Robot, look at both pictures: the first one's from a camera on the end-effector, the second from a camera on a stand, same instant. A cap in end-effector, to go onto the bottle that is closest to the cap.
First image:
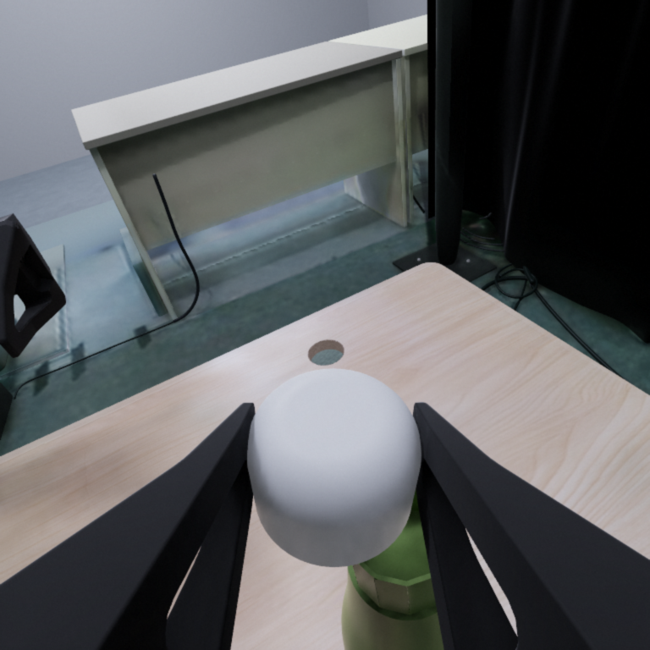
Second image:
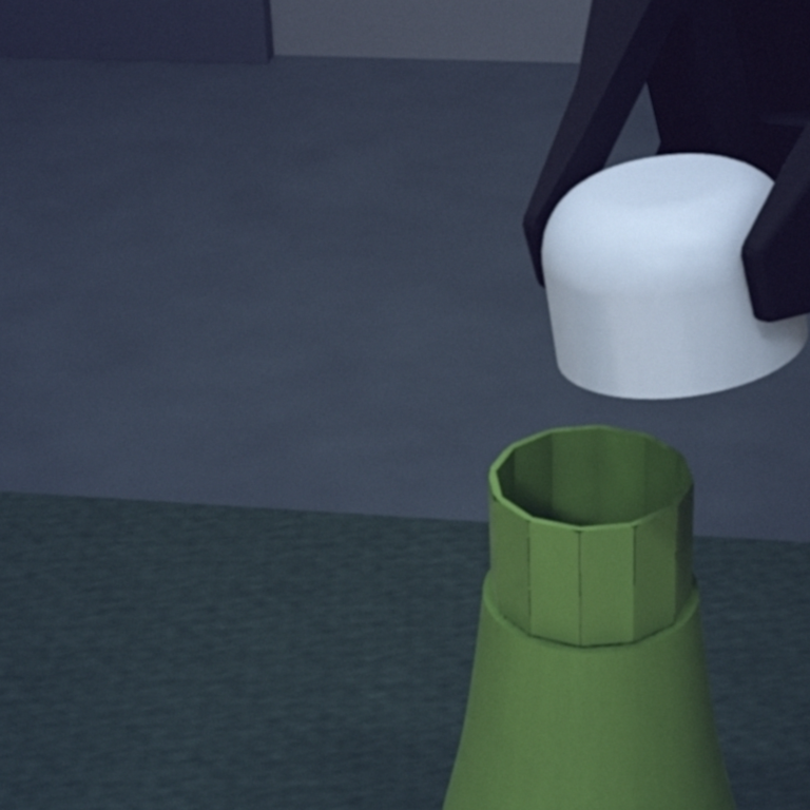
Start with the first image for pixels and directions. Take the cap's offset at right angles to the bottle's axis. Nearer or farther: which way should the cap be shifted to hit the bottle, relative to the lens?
Farther

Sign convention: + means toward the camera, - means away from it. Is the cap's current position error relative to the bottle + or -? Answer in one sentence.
The error is +.

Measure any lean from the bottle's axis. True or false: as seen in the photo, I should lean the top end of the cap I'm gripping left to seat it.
True
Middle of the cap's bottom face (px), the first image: (333, 485)
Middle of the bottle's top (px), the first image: (399, 522)
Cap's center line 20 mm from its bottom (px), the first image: (334, 441)
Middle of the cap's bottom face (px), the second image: (681, 345)
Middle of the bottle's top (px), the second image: (590, 476)
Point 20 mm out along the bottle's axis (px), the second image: (589, 380)
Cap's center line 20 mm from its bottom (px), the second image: (667, 237)
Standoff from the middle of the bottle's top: 30.9 mm
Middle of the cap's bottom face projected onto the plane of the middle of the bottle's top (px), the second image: (678, 497)
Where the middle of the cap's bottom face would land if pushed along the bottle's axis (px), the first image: (346, 535)

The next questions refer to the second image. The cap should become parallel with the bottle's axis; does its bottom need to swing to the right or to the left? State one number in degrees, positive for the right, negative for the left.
-7.8

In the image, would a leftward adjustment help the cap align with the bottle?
Yes

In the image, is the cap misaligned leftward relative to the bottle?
No
